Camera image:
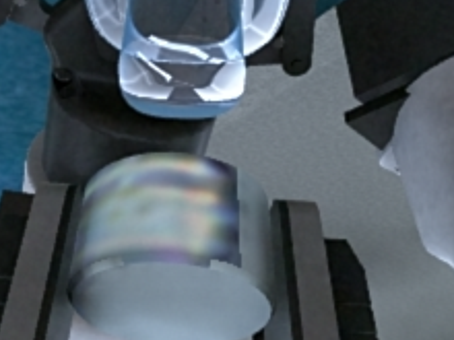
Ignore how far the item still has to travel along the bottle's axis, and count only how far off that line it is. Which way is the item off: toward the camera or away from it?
Away from the camera, 6.8 mm.

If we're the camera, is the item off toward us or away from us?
away from us

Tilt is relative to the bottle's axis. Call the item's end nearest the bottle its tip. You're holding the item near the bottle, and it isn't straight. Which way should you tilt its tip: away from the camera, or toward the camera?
toward

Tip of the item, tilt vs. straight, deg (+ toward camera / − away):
-3°
